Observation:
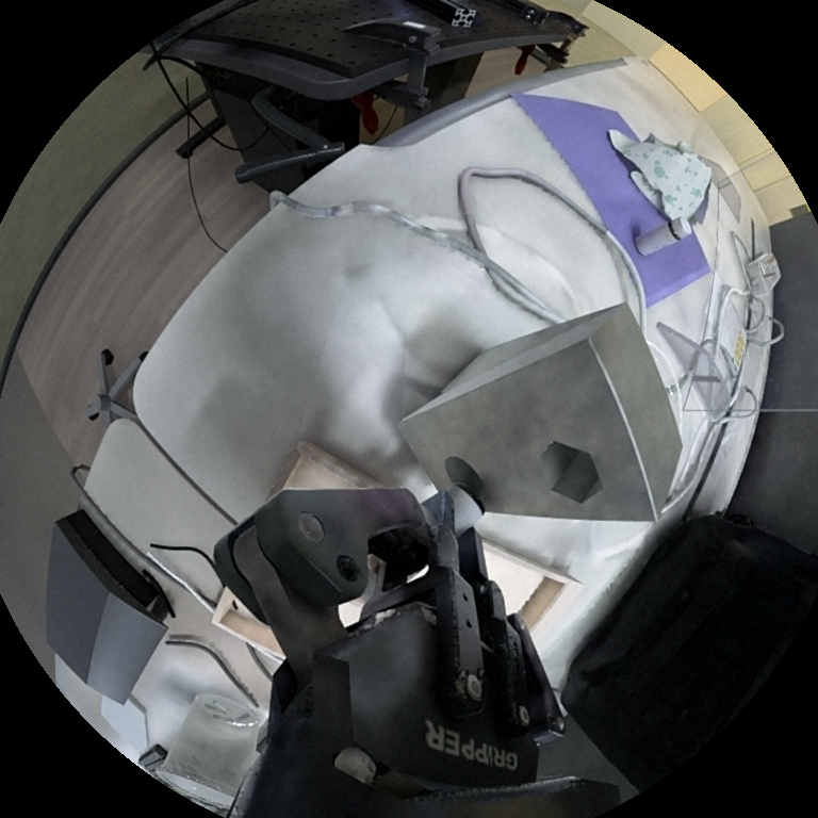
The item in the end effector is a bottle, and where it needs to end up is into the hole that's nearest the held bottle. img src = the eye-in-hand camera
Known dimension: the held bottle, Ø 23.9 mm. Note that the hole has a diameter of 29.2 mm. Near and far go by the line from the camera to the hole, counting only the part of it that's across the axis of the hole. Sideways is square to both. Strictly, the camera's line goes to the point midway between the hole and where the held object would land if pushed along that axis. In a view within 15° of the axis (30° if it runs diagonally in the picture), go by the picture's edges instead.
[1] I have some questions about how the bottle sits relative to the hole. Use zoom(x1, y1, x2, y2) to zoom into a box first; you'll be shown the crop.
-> zoom(320, 430, 530, 640)
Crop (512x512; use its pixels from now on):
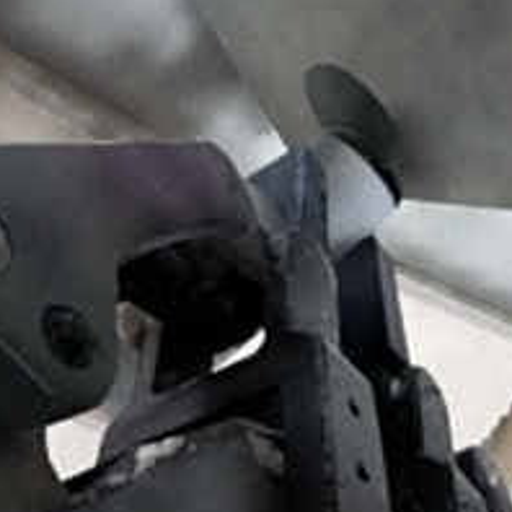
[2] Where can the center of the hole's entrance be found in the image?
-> [351, 118]
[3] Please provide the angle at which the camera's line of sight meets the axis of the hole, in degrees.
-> 63
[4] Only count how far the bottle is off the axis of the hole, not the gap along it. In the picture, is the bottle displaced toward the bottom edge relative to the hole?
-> Yes
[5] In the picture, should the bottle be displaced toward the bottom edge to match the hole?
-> No
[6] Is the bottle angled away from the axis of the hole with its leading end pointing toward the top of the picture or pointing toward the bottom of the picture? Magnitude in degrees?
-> 1° up
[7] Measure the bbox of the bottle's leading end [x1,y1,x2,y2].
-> [331, 123, 406, 201]
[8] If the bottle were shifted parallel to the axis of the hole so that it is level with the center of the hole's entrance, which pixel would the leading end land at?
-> [378, 153]
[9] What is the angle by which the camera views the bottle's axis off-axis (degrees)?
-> 74
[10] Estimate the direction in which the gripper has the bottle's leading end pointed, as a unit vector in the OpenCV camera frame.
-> [0.76, -0.57, 0.31]
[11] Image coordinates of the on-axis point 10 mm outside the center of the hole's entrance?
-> [320, 145]
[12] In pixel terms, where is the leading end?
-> [368, 162]
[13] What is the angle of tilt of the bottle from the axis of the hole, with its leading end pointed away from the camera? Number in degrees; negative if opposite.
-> -10
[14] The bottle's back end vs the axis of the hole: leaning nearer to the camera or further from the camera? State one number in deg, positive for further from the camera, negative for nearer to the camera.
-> 10
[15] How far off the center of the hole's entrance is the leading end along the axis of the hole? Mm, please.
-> 3.3 mm
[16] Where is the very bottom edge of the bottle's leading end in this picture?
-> [403, 200]
